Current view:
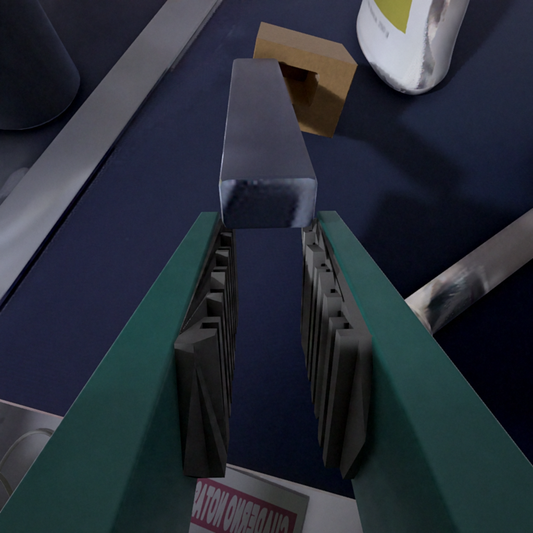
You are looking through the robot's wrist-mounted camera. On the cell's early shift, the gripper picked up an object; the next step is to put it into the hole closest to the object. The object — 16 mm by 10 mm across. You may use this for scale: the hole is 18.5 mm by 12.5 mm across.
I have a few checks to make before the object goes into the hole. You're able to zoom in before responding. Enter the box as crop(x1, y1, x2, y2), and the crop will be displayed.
crop(200, 0, 390, 190)
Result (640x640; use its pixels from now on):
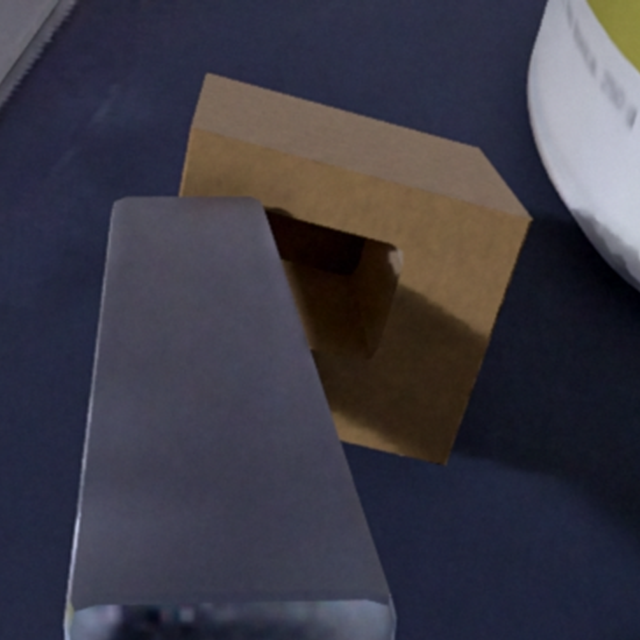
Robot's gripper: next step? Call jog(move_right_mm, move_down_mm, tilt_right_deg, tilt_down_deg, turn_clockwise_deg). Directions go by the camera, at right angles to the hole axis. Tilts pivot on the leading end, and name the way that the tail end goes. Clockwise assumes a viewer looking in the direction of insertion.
jog(13.5, 4.7, -4, 0, 13)
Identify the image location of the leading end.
(188, 248)
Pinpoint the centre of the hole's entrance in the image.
(311, 287)
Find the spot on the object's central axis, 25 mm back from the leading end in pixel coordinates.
(194, 314)
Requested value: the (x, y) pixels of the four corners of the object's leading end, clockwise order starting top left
(110, 195), (264, 194), (261, 298), (116, 299)
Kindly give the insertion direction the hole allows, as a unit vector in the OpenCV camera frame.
[0.03, -0.65, 0.76]
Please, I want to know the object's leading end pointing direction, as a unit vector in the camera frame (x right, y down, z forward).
[-0.05, -0.65, 0.76]
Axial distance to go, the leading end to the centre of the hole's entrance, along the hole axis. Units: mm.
Hard to tell from nearly end-on: roughly 0 to 11 mm. A side view would help.
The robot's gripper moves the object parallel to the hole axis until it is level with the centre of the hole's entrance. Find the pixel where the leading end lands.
(190, 239)
